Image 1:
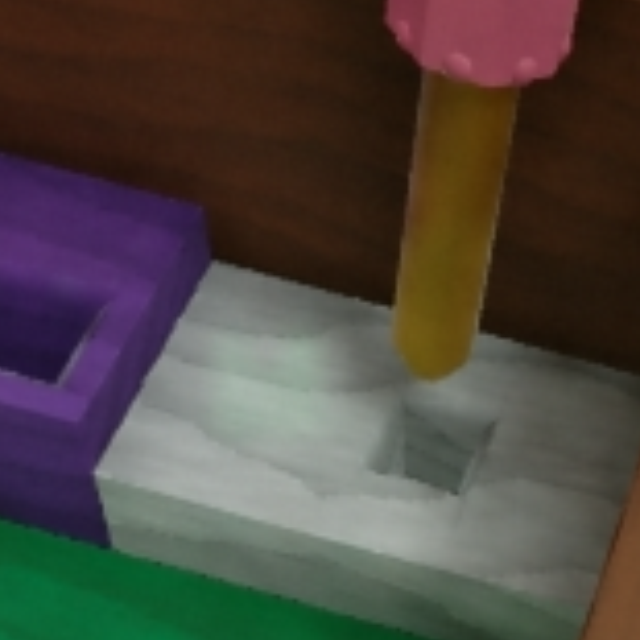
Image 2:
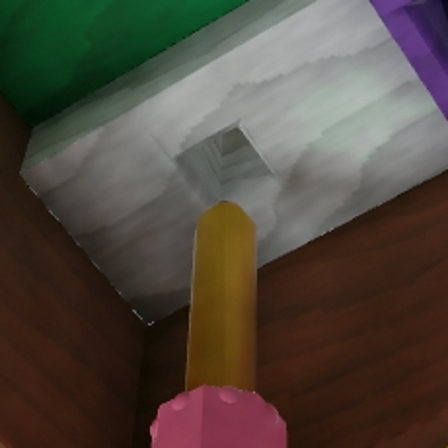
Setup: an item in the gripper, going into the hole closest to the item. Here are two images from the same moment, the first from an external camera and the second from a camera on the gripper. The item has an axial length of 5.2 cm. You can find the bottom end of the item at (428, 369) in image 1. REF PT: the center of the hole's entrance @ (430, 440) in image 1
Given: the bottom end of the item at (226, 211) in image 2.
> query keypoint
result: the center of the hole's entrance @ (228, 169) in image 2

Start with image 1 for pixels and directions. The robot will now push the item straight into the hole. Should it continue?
Not yet. Tilt the item's tail end 6° to the left and 5° nearer to the camera, pivoting on its leading end. Then guide it straight in.

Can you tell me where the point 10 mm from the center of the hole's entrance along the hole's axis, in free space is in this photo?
(431, 356)

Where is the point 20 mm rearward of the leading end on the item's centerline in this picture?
(461, 154)

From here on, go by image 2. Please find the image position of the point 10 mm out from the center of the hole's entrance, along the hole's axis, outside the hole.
(226, 219)

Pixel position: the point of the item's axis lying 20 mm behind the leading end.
(221, 351)

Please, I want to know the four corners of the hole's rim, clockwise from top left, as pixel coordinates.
(176, 160), (239, 124), (280, 179), (217, 213)

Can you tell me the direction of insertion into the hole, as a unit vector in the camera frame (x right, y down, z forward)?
[0.02, -0.49, 0.87]

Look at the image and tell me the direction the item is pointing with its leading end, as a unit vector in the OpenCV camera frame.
[0.02, -0.60, 0.80]

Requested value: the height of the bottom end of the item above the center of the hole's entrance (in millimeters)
8.9

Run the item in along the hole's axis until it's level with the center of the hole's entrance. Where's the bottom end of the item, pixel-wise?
(227, 167)

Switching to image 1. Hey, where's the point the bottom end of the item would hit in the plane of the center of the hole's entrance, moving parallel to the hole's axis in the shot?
(427, 442)
